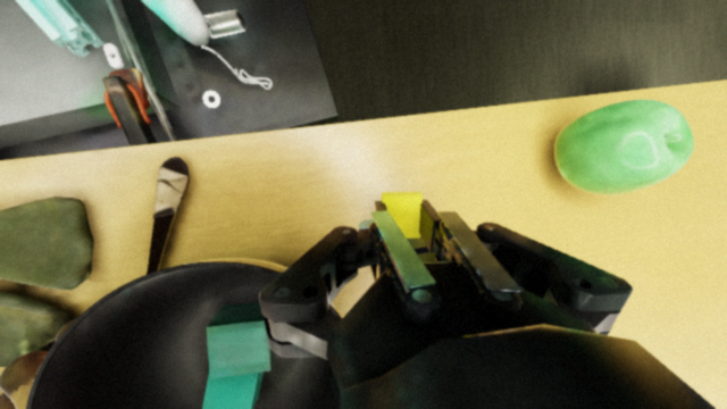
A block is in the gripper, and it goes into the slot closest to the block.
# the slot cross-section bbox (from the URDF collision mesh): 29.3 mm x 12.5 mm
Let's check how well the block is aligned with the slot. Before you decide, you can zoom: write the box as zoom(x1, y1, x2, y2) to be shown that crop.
zoom(330, 180, 470, 320)
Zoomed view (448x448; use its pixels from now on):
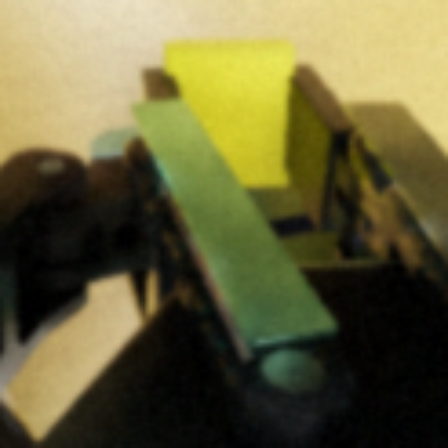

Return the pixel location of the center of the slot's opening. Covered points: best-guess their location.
(301, 224)

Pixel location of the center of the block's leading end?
(223, 179)

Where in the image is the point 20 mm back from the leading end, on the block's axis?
(225, 96)

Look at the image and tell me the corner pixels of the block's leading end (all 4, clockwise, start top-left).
(163, 171), (279, 172), (288, 188), (164, 187)

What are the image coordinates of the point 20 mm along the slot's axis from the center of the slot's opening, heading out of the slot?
(290, 141)

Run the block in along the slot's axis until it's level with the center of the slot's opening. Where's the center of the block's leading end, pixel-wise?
(231, 234)

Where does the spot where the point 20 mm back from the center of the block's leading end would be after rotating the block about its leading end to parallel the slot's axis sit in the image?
(212, 96)

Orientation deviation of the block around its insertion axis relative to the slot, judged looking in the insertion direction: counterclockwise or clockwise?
clockwise

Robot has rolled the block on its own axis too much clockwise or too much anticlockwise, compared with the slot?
clockwise

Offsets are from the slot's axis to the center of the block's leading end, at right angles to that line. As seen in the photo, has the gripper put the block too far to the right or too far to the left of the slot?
It has put it too far to the left.

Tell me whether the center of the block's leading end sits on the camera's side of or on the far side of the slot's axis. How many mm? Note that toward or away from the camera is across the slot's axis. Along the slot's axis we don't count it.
Can't tell exactly from this view: somewhere between 9.0 mm to the camera's side and 3.0 mm to the far side. A closer look or another angle would help.

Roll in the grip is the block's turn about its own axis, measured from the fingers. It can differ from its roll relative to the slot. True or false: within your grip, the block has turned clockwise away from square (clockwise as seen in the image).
True

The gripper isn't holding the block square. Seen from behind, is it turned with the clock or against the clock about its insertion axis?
It's turned with the clock.

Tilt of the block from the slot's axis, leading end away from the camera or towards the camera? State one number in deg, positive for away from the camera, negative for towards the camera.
5
